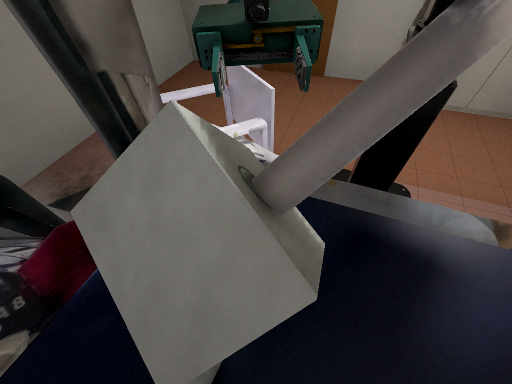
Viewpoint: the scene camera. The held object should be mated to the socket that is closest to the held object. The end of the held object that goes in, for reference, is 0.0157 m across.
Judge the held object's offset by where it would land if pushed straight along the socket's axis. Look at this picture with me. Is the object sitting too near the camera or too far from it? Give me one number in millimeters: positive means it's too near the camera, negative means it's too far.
+3.8 mm
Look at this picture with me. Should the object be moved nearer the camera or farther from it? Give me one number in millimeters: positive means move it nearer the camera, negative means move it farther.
-3.8 mm
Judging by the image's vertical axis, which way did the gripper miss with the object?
Down
